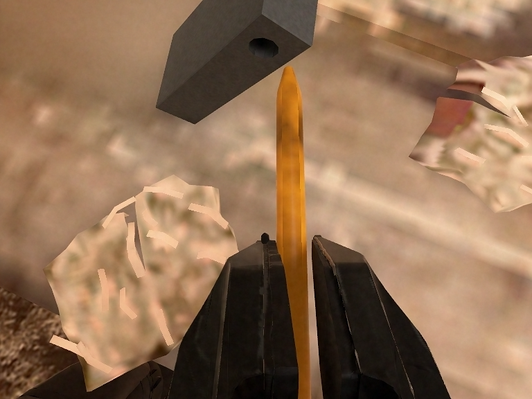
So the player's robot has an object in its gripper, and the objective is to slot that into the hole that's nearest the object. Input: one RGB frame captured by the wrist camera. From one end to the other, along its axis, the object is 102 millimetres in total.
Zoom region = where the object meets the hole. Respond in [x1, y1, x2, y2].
[240, 10, 380, 150]
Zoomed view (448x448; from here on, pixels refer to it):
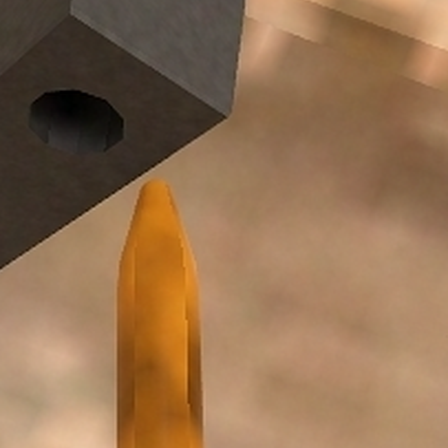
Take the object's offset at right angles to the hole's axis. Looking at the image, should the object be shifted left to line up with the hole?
Yes
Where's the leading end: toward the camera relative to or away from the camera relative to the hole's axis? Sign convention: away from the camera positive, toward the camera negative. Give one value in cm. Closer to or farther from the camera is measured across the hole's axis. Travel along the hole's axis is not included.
-0.28
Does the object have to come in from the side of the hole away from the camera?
No
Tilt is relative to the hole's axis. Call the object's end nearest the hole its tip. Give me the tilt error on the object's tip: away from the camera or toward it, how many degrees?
Away from the camera, 3.5°
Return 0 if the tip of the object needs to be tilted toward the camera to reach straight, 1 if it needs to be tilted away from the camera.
0
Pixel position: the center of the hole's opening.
(75, 123)
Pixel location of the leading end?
(155, 183)
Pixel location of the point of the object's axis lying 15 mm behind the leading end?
(157, 317)
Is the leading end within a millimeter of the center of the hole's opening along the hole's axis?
no
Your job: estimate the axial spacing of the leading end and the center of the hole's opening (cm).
0.74 cm
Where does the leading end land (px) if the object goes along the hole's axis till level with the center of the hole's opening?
(164, 119)
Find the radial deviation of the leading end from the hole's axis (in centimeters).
0.91 cm
